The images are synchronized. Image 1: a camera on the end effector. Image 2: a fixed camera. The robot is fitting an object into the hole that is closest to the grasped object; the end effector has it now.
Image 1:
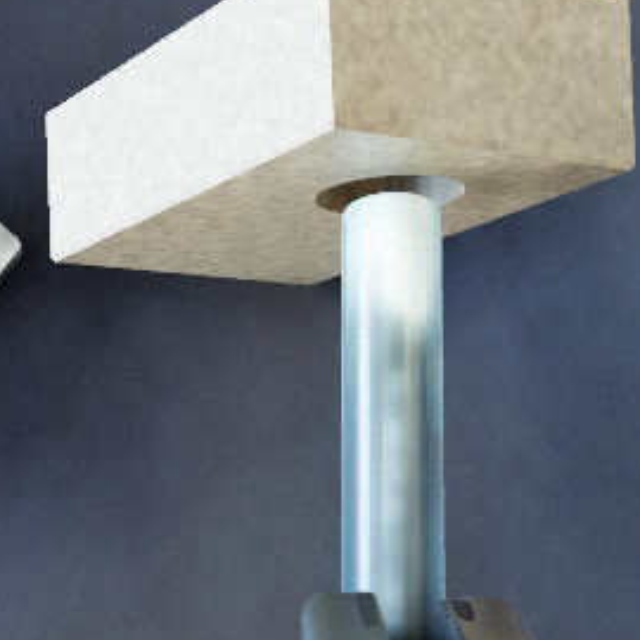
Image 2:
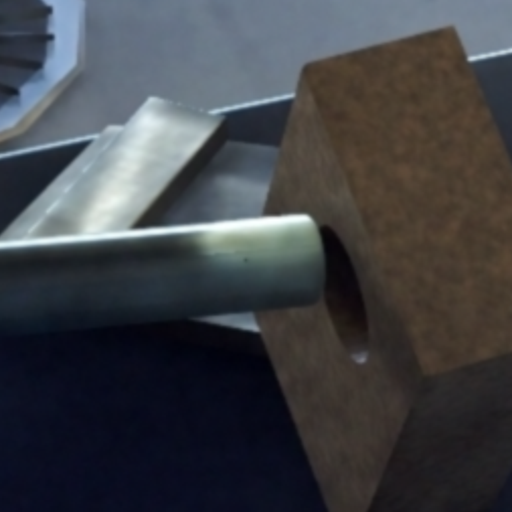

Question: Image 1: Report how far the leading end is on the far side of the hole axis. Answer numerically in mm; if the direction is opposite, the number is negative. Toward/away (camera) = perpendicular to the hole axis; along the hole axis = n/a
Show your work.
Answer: Image 1: leading end at (391, 211), hole at (389, 195)
Image 2: leading end at (311, 259), hole at (342, 294)
Let g be the gap along the axis, d the offset away from image 1's camera, and s the offset to the right in image 1
s ≈ 0.1 mm
In image 1 it looks 1.6 mm out along the axis: 0.97 g + 0.25 d = 1.6
In image 2 it looks -4.4 mm across the axis (down is positive): 0.86 d + 0.51 s = -4.4
Solving: g = 3.0 mm, d = -5.2 mm
=> -5.2
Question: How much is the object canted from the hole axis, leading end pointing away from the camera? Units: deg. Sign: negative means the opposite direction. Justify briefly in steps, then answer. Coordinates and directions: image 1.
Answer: If it were straight, the object would be seen about 76° from end-on
It's seen about 66° from end-on
Its back end leans 76 - 66 = 10° nearer to the camera, so its leading end points further from the camera
=> 10
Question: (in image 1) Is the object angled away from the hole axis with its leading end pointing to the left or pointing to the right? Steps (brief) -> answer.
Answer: Leading end at (391, 211)
30 mm back along its center line: (392, 493)
If it were straight, that would be at (402, 502)
The difference has a component of 9.7 px to the left
At about 10.04 px/mm, that's 9.7 / 10.04 = 1.0 mm
Its back end leans asin(1.0 / 30) = 2° that way, so its leading end points to the right
=> right
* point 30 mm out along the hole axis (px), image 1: (400, 479)
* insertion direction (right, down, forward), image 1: [-0.04, -1.00, 0.02]
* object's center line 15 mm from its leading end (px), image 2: (178, 272)
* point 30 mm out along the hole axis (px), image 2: (80, 367)
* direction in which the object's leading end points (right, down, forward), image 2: [0.94, -0.08, 0.34]
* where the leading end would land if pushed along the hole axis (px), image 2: (337, 252)
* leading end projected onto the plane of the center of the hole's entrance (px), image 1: (390, 182)
